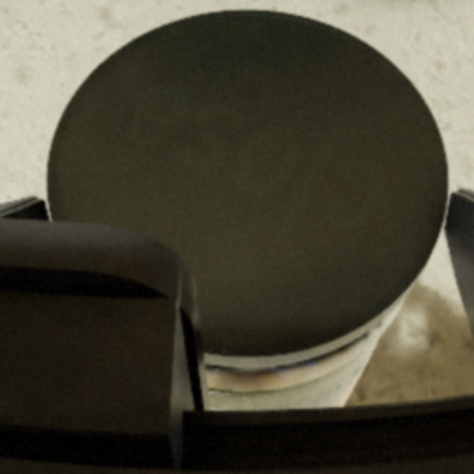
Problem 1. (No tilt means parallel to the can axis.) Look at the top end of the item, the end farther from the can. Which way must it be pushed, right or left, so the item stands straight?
Right

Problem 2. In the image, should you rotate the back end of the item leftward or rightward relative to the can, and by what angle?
Rightward, 4°

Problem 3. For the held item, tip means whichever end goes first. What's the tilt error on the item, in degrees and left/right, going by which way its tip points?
4° right

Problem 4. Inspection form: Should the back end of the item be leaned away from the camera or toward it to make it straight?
The back end should be leaned 8° away from the camera.

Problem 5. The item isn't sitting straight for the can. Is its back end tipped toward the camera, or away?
Toward

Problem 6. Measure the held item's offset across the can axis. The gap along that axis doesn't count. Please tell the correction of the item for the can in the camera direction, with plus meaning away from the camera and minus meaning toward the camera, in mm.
-2 mm

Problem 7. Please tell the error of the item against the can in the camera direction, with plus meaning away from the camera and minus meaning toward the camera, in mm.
+2 mm

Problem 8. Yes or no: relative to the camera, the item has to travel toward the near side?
Yes
